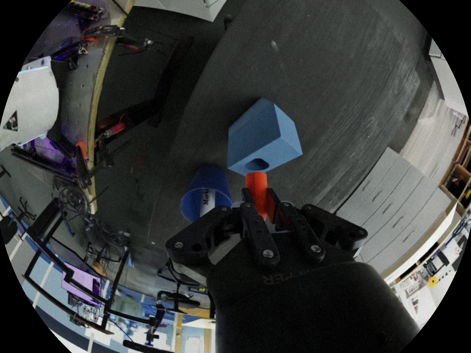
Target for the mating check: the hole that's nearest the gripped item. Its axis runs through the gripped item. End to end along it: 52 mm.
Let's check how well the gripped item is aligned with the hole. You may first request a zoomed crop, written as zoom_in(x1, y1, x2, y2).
zoom_in(210, 130, 310, 230)
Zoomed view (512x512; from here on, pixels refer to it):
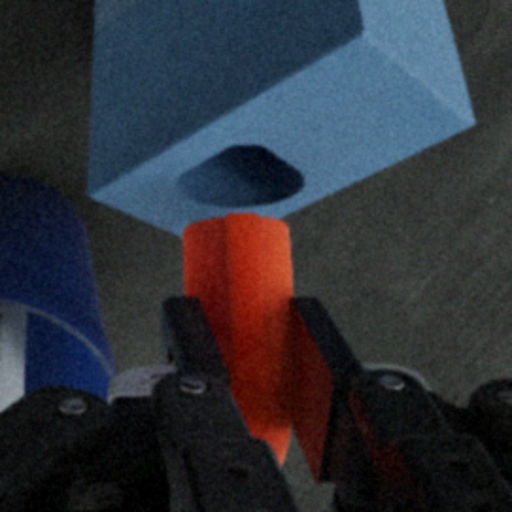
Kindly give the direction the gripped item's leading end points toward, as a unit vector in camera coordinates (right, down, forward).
[-0.01, -0.93, 0.36]
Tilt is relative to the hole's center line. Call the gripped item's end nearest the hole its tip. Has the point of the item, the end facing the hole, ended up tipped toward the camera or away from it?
Toward the camera
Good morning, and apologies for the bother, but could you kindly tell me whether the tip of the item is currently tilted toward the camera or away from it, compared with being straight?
Toward
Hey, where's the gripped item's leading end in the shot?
(235, 228)
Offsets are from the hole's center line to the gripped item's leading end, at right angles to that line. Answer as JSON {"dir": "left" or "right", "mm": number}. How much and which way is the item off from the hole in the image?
{"dir": "left", "mm": 1.7}
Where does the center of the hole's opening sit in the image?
(240, 181)
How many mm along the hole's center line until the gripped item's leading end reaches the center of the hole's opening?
9.0 mm
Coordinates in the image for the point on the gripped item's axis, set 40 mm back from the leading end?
(244, 415)
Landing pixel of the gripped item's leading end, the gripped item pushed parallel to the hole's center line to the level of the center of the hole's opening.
(233, 191)
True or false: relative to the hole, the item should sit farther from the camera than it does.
False
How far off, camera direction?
4.0 mm too far from the camera.
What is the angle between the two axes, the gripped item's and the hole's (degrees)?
7°
